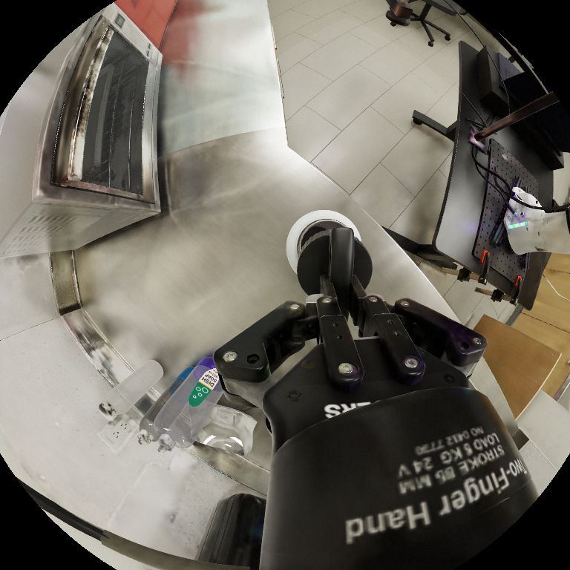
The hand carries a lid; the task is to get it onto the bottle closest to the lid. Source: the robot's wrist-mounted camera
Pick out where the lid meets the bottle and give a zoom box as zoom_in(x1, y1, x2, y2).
zoom_in(250, 170, 390, 310)
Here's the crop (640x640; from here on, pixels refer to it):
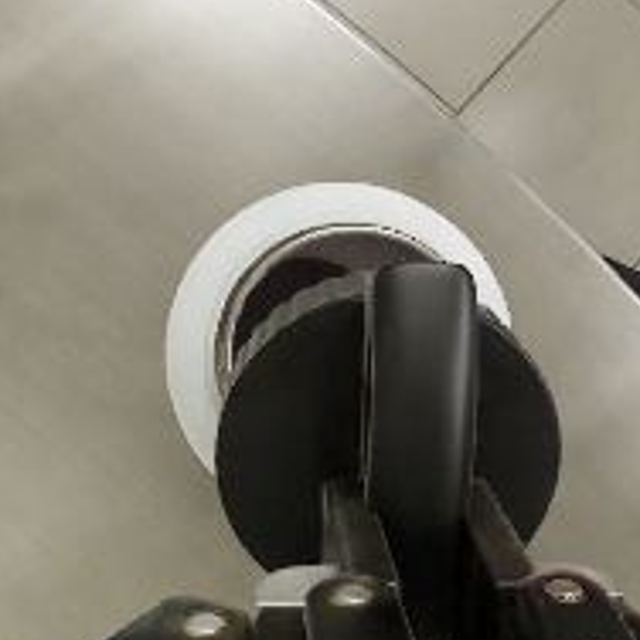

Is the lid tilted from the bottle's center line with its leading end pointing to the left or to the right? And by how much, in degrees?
Right, 2 degrees

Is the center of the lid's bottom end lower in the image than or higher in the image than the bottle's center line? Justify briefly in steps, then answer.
Leading end at [381, 428], bottle at [356, 358]
Gap along the axis ≈ 11.2 mm
Pushed straight on, it lands at [375, 424]
Its miss has a component of 65.5 px toward the bottom of the picture
Scale that way ≈ 4.52 px/mm
Offset = 65.5 / 4.52 = 14.5 mm
=> Lower

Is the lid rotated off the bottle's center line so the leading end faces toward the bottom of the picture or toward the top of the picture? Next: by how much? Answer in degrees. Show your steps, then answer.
Leading end at [381, 428]
50 mm back along its center line: [407, 531]
If it were straight, that would be at [420, 453]
The difference has a component of 80.0 px toward the bottom of the picture
At about 6.0 px/mm, that's 80.0 / 6.0 = 13.3 mm
Its tail end leans asin(13.3 / 50) = 15° that way, so its leading end points toward the top of the picture
=> Up, 15 degrees

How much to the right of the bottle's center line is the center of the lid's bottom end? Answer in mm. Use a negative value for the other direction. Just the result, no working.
4.4

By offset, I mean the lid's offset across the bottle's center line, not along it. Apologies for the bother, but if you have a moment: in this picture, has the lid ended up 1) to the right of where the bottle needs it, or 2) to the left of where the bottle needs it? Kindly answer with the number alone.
1
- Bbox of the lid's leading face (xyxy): [220, 269, 540, 571]
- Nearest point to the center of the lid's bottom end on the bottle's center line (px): [362, 359]
